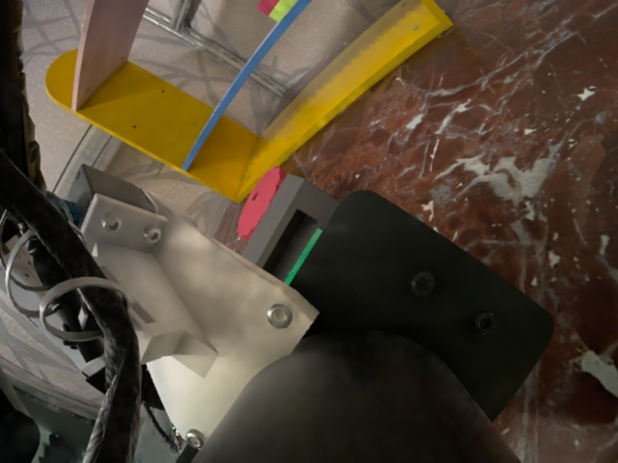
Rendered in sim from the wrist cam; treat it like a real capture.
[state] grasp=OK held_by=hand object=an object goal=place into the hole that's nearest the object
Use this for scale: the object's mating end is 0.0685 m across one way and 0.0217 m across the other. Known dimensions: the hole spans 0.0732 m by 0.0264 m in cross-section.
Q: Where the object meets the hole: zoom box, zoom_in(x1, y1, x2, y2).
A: zoom_in(210, 180, 390, 360)
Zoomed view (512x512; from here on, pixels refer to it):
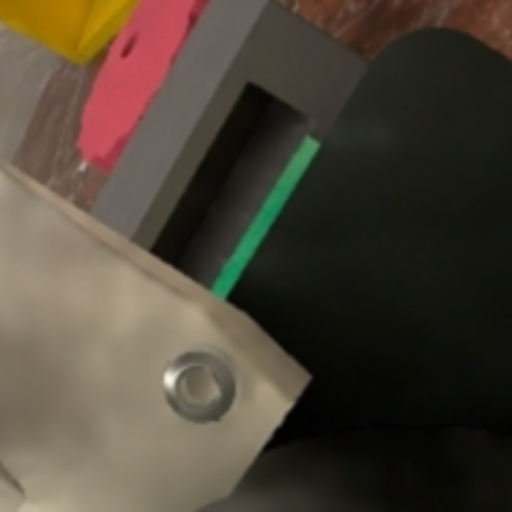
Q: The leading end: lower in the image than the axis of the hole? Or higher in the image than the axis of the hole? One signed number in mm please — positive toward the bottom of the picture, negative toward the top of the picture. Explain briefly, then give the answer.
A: Leading end at (273, 252), hole at (220, 211)
Gap along the axis ≈ 8.5 mm
Pushed straight in, it lands at (262, 241)
Its miss has a component of 36.9 px toward the bottom of the picture
Scale that way ≈ 3.14 px/mm
Offset = 36.9 / 3.14 = 11.8 mm
Answer: 11.8
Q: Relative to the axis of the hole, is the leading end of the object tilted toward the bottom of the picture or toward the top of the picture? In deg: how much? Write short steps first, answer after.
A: Leading end at (273, 252)
10 mm back along its center line: (281, 264)
If it were straight, that would be at (286, 266)
The difference has a component of 2.6 px toward the top of the picture
At about 3.23 px/mm, that's 2.6 / 3.23 = 0.8 mm
Its back end leans asin(0.8 / 10) = 5° that way, so its leading end points toward the bottom of the picture
Answer: 5° down
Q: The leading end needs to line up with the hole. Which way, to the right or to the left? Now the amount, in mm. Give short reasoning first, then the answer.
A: Leading end at (273, 252), hole at (220, 211)
Gap along the axis ≈ 8.5 mm
Pushed straight in, it lands at (262, 241)
Its miss has a component of 42.1 px to the right
Scale that way ≈ 3.24 px/mm
Offset = 42.1 / 3.24 = 13.0 mm
Answer: 13.0 mm left
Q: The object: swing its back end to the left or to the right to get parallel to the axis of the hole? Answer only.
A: Right
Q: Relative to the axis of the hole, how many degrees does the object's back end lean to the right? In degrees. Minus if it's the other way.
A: -7
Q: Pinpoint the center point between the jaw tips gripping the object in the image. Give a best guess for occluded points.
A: (394, 412)
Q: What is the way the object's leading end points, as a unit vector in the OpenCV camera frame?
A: [-0.26, -0.22, 0.94]
